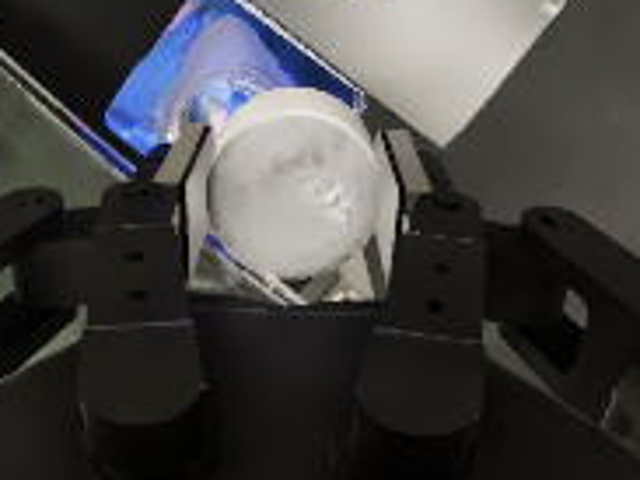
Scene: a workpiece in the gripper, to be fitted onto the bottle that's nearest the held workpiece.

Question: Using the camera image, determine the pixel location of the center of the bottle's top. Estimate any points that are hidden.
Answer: (224, 139)
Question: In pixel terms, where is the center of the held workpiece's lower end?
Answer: (294, 166)
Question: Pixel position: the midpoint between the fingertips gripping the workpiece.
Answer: (294, 174)
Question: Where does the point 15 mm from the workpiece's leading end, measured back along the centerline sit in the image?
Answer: (294, 187)
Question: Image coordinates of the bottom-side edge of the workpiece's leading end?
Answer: (294, 240)
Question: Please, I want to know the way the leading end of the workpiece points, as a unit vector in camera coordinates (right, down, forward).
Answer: [0.02, -0.20, 0.98]
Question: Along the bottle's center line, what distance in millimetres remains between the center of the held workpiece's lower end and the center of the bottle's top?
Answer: Can't tell exactly from nearly end-on: about 13 to 33 mm. A side view would help.
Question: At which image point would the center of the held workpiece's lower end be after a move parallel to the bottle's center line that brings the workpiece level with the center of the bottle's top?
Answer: (294, 148)
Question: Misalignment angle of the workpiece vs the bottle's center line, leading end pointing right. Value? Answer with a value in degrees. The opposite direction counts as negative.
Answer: -0.4
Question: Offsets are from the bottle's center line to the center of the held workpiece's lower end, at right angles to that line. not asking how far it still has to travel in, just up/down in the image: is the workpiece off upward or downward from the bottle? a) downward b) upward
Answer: a
